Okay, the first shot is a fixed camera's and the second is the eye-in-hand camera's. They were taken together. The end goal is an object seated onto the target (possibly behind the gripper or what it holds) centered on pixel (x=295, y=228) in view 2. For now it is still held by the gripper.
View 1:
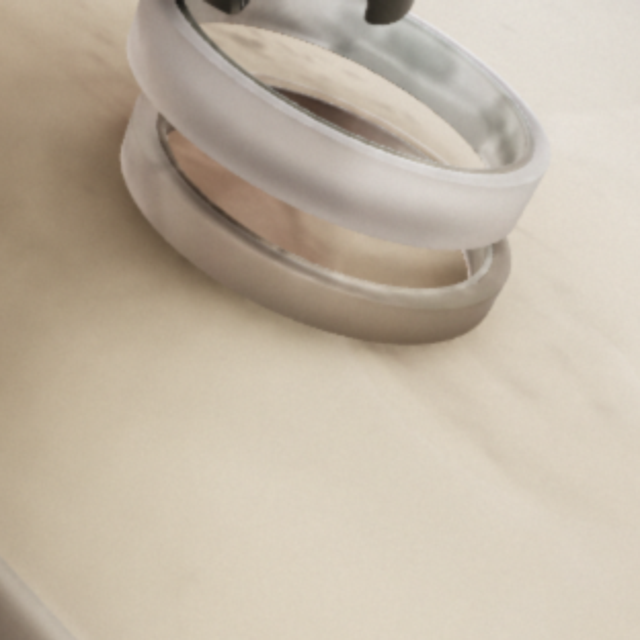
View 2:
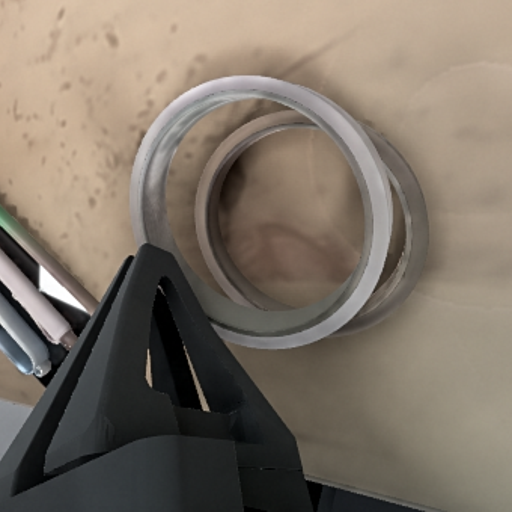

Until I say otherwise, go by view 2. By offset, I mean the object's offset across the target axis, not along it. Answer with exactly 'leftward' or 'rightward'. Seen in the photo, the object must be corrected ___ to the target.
rightward
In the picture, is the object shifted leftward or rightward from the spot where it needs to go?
It's shifted leftward.
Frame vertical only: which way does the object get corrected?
Toward the bottom
